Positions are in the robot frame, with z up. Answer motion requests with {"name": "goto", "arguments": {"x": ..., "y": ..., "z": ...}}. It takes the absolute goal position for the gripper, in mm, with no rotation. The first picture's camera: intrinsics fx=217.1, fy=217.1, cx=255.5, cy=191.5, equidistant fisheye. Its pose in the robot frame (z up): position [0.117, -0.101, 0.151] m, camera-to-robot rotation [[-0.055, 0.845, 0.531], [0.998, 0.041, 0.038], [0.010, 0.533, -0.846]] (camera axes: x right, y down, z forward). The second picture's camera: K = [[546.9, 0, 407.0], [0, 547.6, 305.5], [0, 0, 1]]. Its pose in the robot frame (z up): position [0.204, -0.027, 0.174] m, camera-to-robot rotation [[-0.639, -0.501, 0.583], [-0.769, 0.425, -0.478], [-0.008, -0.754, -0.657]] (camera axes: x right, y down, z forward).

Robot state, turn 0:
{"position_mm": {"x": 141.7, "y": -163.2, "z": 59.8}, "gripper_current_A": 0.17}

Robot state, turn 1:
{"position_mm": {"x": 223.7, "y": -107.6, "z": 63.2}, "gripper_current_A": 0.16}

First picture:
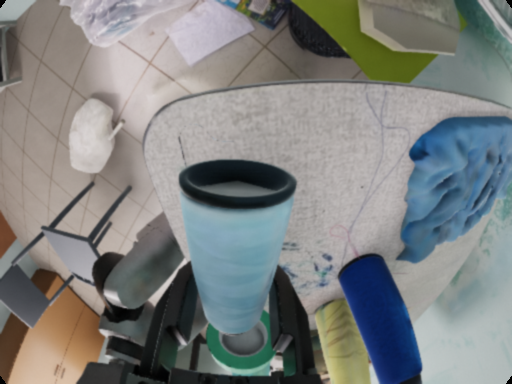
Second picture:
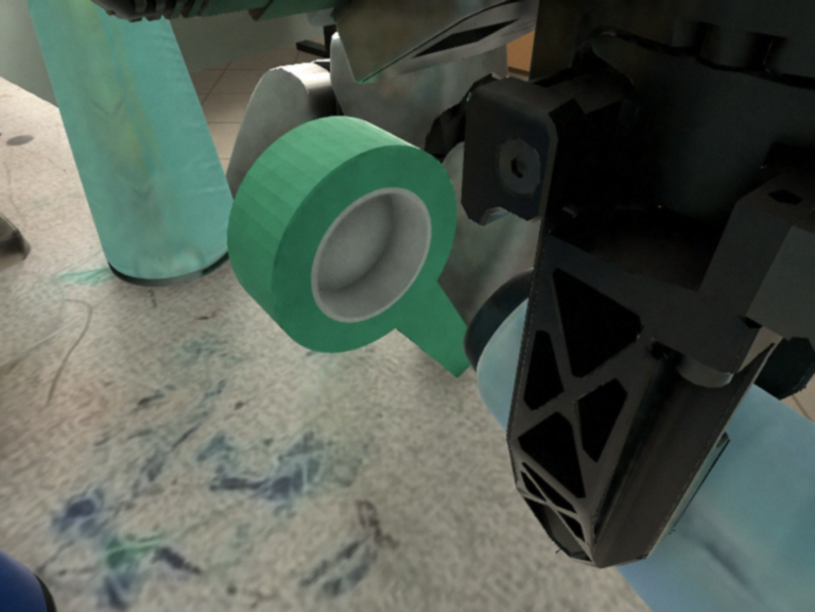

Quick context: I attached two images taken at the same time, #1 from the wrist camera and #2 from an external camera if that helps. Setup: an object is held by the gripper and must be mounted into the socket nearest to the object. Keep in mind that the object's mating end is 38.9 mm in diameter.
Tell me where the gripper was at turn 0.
{"x": 141.7, "y": -163.2, "z": 59.8}

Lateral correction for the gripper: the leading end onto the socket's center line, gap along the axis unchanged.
{"name": "goto", "arguments": {"x": 223.7, "y": -99.9, "z": 59.5}}

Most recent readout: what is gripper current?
0.16 A

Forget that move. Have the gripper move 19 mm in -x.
{"name": "goto", "arguments": {"x": 204.7, "y": -107.6, "z": 63.2}}
